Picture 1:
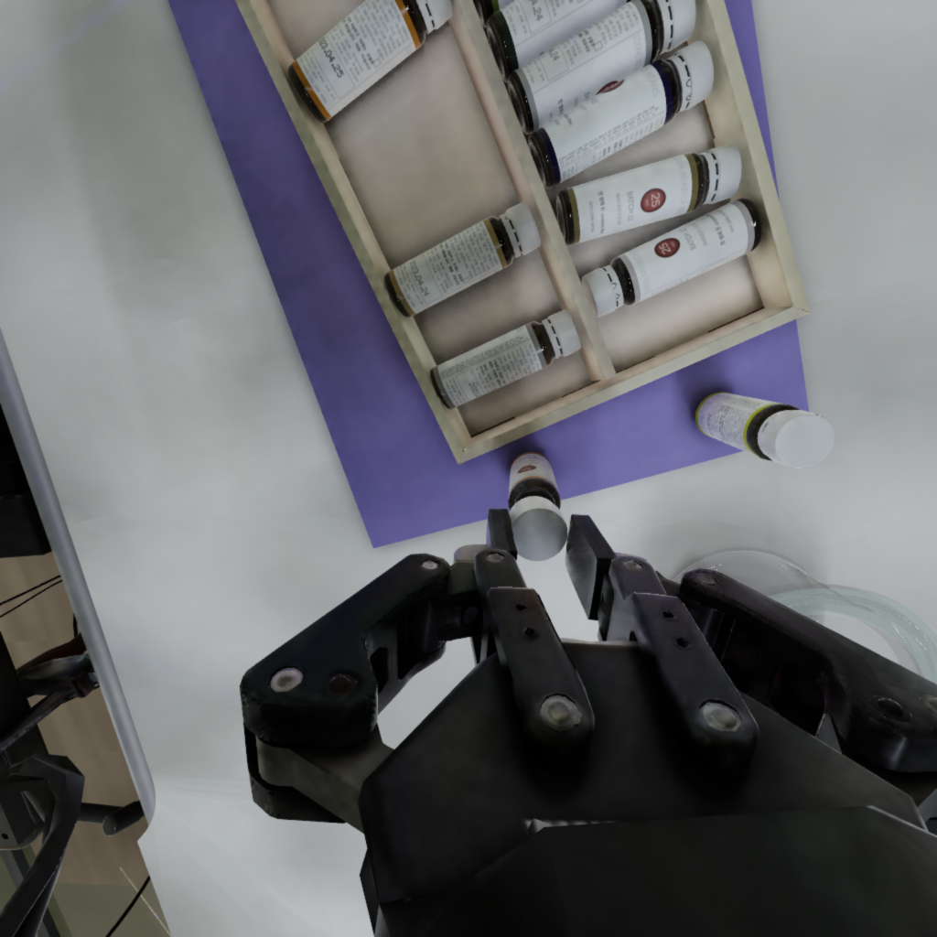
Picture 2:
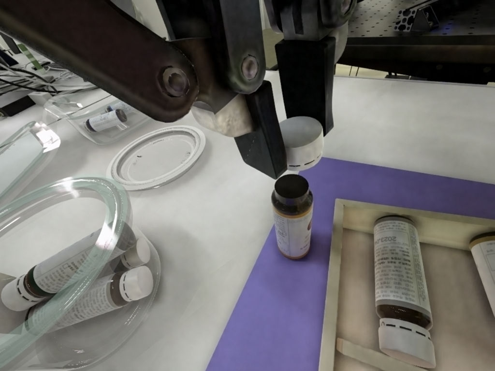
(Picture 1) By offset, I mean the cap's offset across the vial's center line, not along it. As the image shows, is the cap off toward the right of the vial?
No
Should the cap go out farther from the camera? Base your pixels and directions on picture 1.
Yes
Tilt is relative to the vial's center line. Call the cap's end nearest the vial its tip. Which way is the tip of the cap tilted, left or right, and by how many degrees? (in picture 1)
Left, 6 degrees
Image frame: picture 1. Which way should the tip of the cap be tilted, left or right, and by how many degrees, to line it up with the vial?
Right, 6 degrees
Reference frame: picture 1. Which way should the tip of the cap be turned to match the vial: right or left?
Right
